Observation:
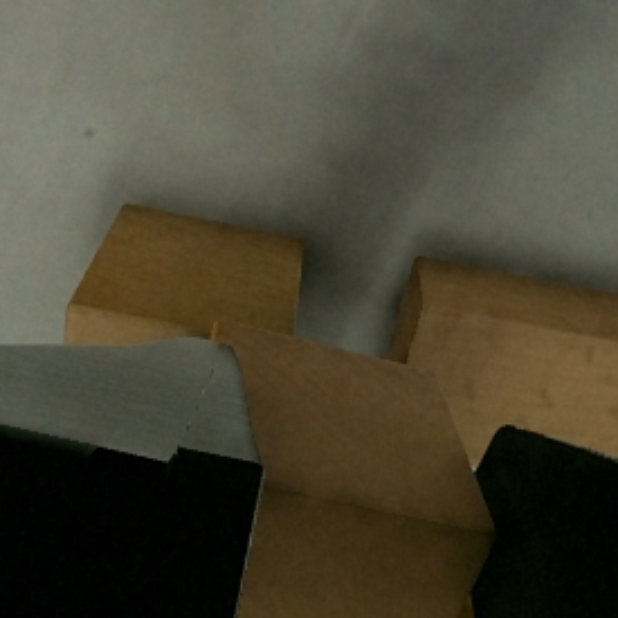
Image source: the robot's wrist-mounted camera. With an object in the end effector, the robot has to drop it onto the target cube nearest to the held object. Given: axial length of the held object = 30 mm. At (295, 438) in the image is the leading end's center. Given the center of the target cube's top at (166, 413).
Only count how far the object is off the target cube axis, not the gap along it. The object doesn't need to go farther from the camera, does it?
Yes, it does.

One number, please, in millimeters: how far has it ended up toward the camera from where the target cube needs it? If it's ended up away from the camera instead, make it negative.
+3.7 mm

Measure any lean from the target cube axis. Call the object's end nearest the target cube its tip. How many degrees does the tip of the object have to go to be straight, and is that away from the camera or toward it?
8°, toward the camera

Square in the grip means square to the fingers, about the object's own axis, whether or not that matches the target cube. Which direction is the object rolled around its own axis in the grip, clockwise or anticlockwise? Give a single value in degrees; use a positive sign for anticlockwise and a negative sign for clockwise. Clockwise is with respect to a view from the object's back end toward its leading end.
-1

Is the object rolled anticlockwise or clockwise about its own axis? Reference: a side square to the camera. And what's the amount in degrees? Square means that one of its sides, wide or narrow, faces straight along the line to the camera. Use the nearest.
21° clockwise

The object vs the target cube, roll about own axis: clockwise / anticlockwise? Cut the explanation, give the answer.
clockwise

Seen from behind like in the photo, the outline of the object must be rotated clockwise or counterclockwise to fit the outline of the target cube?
counterclockwise

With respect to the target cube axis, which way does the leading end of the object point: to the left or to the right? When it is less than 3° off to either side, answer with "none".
left

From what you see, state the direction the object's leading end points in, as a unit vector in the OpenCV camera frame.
[-0.09, -0.35, 0.93]

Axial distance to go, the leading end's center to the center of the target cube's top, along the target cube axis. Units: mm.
4.7 mm

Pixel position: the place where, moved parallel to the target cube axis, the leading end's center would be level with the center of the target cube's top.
(297, 414)

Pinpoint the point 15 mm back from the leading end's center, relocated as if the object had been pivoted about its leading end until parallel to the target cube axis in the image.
(287, 529)

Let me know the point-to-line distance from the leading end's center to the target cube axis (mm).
18.1
